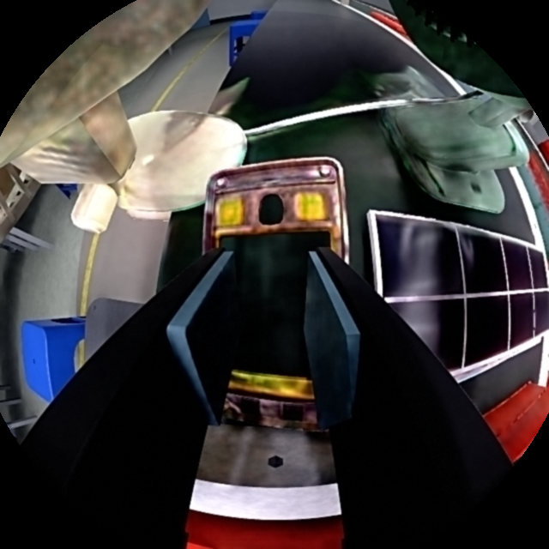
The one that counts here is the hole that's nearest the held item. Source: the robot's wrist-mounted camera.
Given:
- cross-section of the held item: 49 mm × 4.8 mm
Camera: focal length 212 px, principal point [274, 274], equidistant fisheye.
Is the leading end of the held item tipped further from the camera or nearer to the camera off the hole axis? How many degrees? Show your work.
If it were straight, the held item would be seen about 44° from end-on
It's seen about 51° from end-on
Its back end leans 51 - 44 = 7° further from the camera, so its leading end points nearer to the camera
Answer: nearer, 7 deg
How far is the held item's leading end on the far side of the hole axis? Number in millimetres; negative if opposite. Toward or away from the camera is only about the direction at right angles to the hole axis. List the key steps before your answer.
Leading end at [271, 423], hole at [276, 422]
Gap along the axis ≈ 2.6 mm
Pushed straight in, it lands at [271, 427]
Its miss has a component of 5.2 px nearer to the camera
Scale that way ≈ 1.71 px/mm
Offset = 5.2 / 1.71 = 3.0 mm
Answer: -3.0
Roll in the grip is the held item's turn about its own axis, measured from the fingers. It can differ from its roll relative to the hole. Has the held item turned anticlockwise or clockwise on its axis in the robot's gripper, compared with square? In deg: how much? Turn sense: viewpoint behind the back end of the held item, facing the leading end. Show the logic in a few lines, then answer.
Across its leading end, its midline runs from [217, 412] to [331, 428]
Square in the fingers, that would run from [213, 419] to [330, 420]
So it's rolled about 13° clockwise
Answer: clockwise, 13 deg
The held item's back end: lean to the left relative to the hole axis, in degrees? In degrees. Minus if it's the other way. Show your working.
Leading end at [271, 423]
50 mm back along its center line: [270, 294]
If it were straight, that would be at [268, 297]
The difference has a component of 2.3 px to the right
At about 3.27 px/mm, that's 2.3 / 3.27 = 0.7 mm
Its back end leans asin(0.7 / 50) = 1° that way, so its leading end points to the left
Answer: -1
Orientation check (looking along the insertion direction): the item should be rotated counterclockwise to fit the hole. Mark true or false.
True
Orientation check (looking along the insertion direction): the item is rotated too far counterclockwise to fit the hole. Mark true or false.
False
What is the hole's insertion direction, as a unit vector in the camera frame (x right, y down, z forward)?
[0.01, 0.99, 0.11]
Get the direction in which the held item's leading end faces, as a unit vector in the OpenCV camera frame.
[0.00, 1.00, -0.01]
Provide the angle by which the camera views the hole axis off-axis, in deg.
44 deg
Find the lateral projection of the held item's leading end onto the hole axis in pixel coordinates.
[276, 418]
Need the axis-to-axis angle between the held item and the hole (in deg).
7 deg
